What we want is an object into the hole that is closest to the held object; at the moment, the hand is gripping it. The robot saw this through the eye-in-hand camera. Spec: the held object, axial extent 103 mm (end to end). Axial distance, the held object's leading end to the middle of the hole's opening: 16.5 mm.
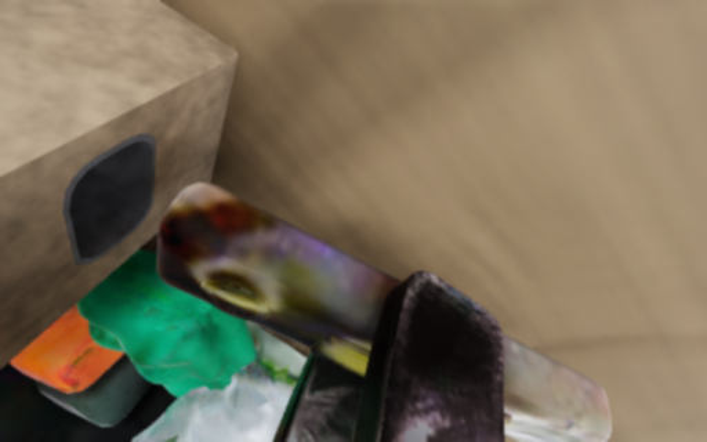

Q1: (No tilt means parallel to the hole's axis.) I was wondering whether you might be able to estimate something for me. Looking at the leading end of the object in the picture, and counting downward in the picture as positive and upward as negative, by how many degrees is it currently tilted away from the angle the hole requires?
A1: +6.8°

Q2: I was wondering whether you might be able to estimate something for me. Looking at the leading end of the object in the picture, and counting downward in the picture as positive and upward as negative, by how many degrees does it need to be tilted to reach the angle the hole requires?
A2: -6.8°

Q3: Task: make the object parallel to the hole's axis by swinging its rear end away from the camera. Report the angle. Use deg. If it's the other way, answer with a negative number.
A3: -7.0

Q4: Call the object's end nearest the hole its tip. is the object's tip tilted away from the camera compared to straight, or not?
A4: no

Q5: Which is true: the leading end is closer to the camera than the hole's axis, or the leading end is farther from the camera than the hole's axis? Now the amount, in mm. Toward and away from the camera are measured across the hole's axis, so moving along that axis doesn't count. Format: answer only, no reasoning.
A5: Closer, 13.0 mm

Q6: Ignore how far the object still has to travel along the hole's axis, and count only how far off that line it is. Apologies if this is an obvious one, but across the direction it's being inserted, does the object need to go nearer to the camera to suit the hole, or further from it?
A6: further

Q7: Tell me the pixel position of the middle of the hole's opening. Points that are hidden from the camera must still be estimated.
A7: (116, 202)

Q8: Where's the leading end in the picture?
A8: (168, 226)

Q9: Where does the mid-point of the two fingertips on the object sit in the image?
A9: (398, 327)

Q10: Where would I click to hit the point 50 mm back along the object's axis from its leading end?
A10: (389, 331)

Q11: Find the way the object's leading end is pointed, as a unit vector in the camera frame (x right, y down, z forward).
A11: [-0.86, -0.46, -0.20]

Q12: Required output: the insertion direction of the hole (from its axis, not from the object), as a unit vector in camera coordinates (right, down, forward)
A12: [-0.84, -0.54, -0.06]

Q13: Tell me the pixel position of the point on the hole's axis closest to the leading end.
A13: (180, 243)

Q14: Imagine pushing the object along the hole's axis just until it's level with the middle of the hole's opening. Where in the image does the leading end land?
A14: (92, 178)

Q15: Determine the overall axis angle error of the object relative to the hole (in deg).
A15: 9.7 degrees
